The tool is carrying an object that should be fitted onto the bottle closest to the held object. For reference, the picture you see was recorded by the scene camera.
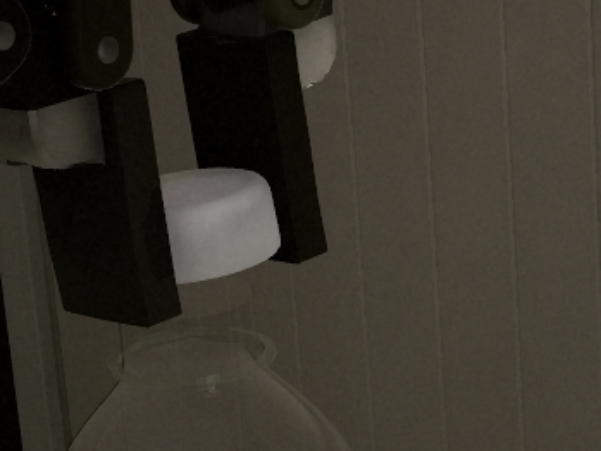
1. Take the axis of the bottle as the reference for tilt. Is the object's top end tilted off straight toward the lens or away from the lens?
Away from the lens, 2 degrees.
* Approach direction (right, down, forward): [0.05, 0.94, 0.35]
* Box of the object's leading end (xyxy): [106, 232, 280, 286]
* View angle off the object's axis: 75°
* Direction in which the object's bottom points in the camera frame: [0.13, 0.94, 0.32]
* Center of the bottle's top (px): [185, 296]
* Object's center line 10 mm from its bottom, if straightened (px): [188, 199]

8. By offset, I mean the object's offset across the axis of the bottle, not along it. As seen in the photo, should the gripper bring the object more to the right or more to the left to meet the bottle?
It should bring it more to the left.

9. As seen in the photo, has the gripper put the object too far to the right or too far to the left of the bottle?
It has put it too far to the right.
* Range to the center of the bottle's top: 40.0 cm
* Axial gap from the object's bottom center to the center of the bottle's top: 6.5 mm

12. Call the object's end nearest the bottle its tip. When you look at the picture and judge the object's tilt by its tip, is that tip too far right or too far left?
The tip is too far right.

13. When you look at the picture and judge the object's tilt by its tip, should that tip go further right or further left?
The tip should go further left.
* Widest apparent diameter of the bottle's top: 140 px
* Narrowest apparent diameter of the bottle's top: 43 px
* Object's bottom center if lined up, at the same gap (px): [182, 258]
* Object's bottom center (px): [194, 258]
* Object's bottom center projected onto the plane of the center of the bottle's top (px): [197, 296]
